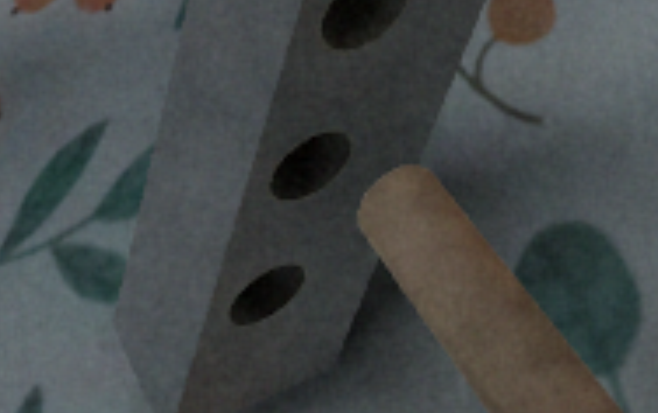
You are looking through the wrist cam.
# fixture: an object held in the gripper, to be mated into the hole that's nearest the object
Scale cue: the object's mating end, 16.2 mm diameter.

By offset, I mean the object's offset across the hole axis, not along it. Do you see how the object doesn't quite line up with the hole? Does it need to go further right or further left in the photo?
It needs to go further left.
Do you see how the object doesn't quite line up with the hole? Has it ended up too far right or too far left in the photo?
It's ended up too far right.
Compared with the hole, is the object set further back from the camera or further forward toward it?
Further forward
